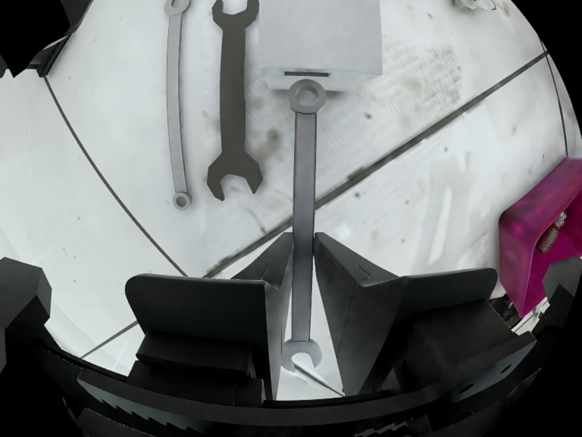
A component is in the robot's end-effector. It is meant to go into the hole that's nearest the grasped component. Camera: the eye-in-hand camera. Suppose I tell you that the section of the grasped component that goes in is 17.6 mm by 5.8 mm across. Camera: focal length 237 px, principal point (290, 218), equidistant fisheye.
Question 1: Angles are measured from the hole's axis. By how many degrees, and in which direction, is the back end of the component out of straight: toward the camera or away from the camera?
16.3°, toward the camera
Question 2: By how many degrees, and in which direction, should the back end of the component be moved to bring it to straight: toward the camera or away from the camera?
16.3°, away from the camera
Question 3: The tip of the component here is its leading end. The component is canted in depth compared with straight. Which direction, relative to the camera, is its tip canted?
Away from the camera
